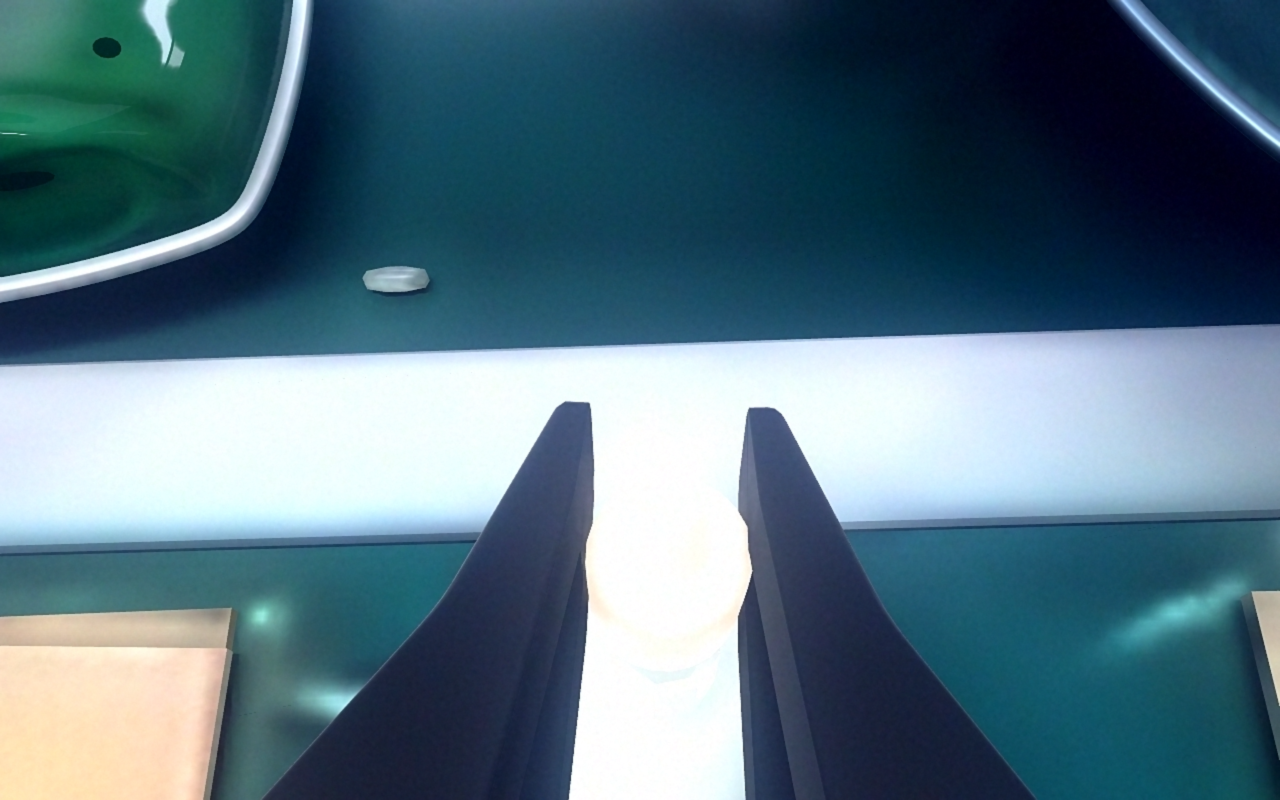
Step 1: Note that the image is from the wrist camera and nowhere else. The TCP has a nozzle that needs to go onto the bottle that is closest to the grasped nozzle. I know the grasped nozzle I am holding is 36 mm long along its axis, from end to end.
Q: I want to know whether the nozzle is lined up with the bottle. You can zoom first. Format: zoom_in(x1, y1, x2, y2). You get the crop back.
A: zoom_in(450, 370, 850, 770)
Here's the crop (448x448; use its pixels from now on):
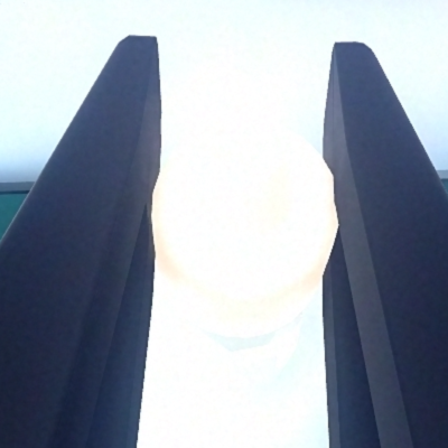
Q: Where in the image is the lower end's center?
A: (240, 251)
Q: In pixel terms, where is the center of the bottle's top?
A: (240, 303)
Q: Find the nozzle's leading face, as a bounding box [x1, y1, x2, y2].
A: [155, 169, 324, 337]
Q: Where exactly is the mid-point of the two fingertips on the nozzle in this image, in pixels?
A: (243, 80)
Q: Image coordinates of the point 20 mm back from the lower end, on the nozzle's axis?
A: (240, 198)
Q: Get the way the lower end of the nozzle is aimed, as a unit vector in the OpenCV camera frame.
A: [0.02, 0.40, 0.92]
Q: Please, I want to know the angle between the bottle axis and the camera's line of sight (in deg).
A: 13
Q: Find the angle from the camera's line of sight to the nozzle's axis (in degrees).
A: 13
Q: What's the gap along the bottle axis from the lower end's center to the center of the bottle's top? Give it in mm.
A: Hard to tell when looking along the axis: roughly 0 to 14 mm. A side view would help.
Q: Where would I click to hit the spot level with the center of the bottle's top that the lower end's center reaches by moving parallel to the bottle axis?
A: (240, 269)
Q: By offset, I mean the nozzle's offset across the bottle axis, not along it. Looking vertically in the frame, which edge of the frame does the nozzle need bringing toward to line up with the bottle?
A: The bottom edge
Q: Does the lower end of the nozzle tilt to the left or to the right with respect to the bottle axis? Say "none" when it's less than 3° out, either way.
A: none
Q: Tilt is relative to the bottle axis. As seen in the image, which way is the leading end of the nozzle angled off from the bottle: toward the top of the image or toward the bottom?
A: top
